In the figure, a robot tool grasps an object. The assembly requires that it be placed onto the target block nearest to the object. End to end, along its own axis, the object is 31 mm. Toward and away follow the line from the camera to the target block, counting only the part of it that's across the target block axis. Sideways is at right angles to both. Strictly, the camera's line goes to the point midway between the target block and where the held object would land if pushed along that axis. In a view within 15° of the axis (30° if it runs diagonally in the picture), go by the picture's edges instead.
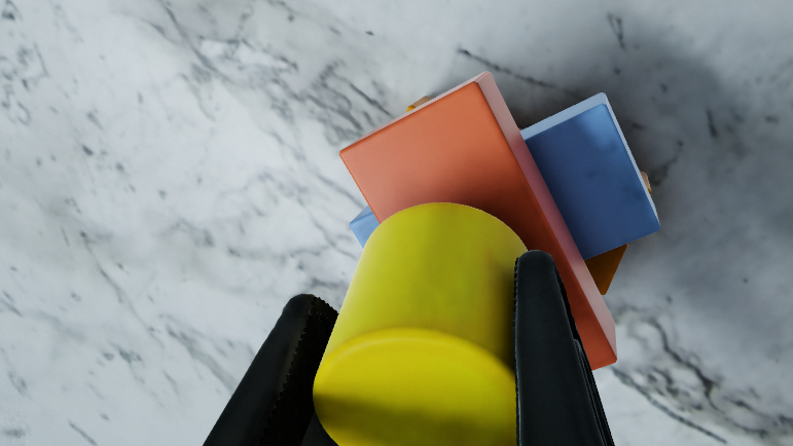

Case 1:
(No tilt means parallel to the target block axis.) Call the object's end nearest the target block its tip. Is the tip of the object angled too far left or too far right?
Too far left

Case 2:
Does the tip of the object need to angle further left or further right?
Further right

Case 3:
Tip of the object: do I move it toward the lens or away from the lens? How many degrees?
Away from the lens, 10°

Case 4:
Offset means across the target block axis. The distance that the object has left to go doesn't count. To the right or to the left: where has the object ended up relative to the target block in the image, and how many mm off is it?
To the left, 4.7 mm
